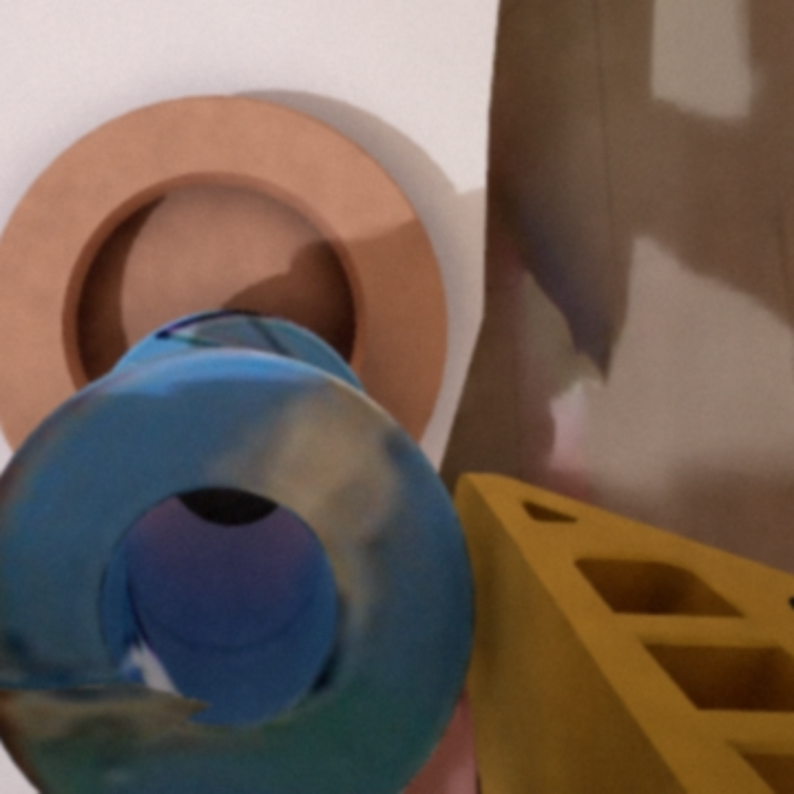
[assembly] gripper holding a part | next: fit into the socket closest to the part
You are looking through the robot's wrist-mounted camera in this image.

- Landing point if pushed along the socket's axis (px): (232, 452)
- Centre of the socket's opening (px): (214, 320)
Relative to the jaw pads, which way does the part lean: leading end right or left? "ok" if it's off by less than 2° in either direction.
ok
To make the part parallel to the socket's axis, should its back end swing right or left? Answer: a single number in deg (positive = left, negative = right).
-1.2
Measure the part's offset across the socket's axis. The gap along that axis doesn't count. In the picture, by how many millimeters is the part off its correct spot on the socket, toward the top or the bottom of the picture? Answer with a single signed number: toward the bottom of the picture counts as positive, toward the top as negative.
+25.3 mm
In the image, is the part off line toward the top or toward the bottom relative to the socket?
Toward the bottom
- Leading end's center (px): (232, 458)
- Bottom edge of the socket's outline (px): (213, 479)
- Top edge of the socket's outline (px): (215, 171)
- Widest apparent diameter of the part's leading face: 300 px
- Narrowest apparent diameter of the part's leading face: 295 px
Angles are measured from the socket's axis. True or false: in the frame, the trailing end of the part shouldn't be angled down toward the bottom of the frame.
True
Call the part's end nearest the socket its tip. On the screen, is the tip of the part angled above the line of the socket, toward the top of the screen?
Yes
